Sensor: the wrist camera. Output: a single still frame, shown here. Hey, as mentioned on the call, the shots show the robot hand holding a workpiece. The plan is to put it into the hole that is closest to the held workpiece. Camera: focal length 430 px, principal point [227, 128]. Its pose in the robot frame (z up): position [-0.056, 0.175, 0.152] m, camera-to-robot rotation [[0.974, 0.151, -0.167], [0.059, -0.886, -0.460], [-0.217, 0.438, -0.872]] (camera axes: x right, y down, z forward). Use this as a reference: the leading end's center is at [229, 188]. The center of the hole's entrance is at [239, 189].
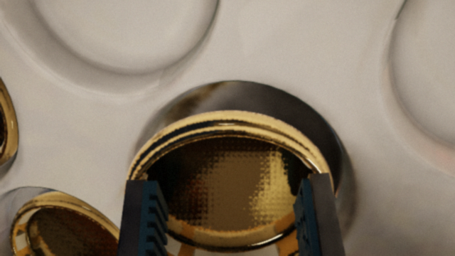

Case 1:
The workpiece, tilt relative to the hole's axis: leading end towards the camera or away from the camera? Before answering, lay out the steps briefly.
If it were straight, the workpiece would be seen about 37° from end-on
It's seen about 44° from end-on
Its tail end leans 44 - 37 = 7° away from the camera, so its leading end points towards the camera
=> towards

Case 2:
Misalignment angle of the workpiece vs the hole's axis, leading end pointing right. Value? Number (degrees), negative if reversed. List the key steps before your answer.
Leading end at [229, 188]
10 mm back along its center line: [229, 211]
If it were straight, that would be at [222, 206]
The difference has a component of 8.2 px right
At about 3.17 px/mm, that's 8.2 / 3.17 = 2.6 mm
Its tail end leans asin(2.6 / 10) = 15° that way, so its leading end points left
=> -15

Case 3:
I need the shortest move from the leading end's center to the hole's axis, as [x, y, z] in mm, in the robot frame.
[1.6, -8.3, 0.0]

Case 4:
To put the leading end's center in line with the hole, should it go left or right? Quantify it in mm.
3.3 mm right

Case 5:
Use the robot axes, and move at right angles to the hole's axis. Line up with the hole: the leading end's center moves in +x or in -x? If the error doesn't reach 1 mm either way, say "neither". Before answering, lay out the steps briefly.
Move right ≈ 3.3 mm, along [0.98, -0.22, 0.00]
Move away from the camera ≈ 7.8 mm, along [-0.22, -0.98, 0.00]
x: 3.3 × 0.98 + 7.8 × -0.22 = 1.5 mm
=> +x

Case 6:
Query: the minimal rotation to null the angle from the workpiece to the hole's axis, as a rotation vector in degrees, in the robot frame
[-9, -13, 0]

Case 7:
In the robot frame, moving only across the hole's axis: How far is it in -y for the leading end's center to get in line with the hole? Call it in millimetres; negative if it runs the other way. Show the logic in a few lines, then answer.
Move right ≈ 3.3 mm, along [0.98, -0.22, 0.00]
Move away from the camera ≈ 7.8 mm, along [-0.22, -0.98, 0.00]
y: 3.3 × -0.22 + 7.8 × -0.98 = -8.4 mm
=> 8.4

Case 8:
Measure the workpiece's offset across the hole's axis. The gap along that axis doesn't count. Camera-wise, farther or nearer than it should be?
Nearer

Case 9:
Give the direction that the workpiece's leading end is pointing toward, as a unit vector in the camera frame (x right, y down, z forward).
[-0.01, -0.59, 0.81]

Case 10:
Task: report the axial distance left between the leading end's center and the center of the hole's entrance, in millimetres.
12.3

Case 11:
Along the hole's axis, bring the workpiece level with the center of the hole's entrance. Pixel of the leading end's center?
[236, 169]

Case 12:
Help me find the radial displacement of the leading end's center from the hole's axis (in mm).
8.4
